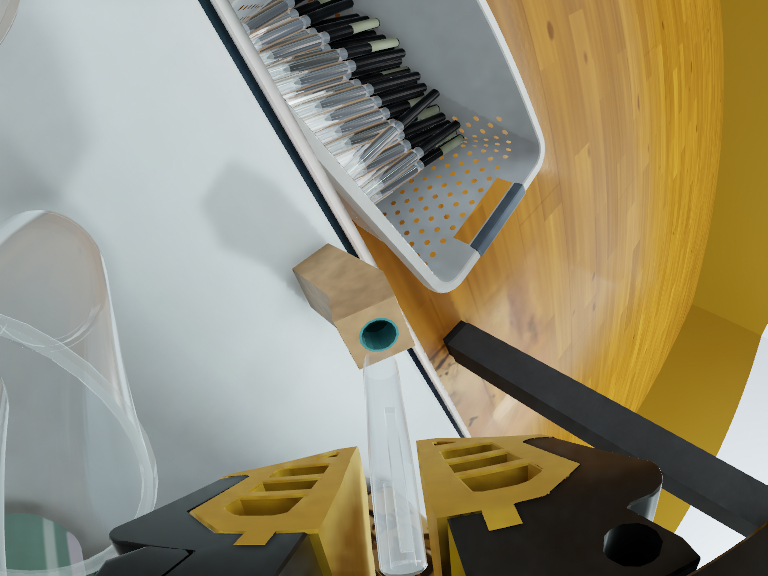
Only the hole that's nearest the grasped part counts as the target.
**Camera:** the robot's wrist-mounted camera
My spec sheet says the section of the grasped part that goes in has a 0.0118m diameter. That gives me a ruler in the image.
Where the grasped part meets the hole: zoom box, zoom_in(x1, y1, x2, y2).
zoom_in(300, 280, 480, 460)
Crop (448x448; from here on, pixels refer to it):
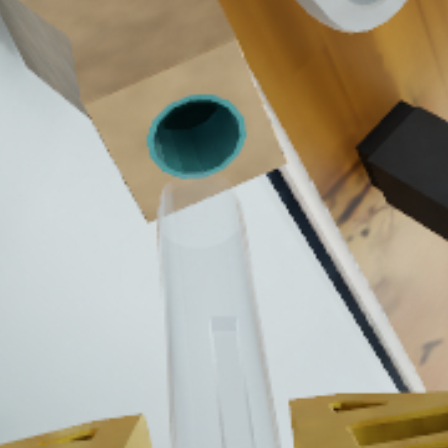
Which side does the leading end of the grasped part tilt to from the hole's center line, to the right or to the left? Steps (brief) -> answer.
Leading end at (198, 201)
30 mm back along its center line: (217, 368)
If it were straight, that would be at (250, 357)
The difference has a component of 35.0 px to the left
At about 8.85 px/mm, that's 35.0 / 8.85 = 4.0 mm
Its back end leans asin(4.0 / 30) = 8° that way, so its leading end points to the right
Final answer: Right
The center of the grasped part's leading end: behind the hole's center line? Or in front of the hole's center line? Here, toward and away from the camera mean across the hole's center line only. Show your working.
Leading end at (198, 201), hole at (197, 137)
Gap along the axis ≈ 9.7 mm
Pushed straight in, it lands at (185, 161)
Its miss has a component of 19.2 px away from the viewer
Scale that way ≈ 5.65 px/mm
Offset = 19.2 / 5.65 = 3.4 mm
Final answer: Behind
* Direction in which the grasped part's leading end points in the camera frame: [-0.08, -0.48, 0.87]
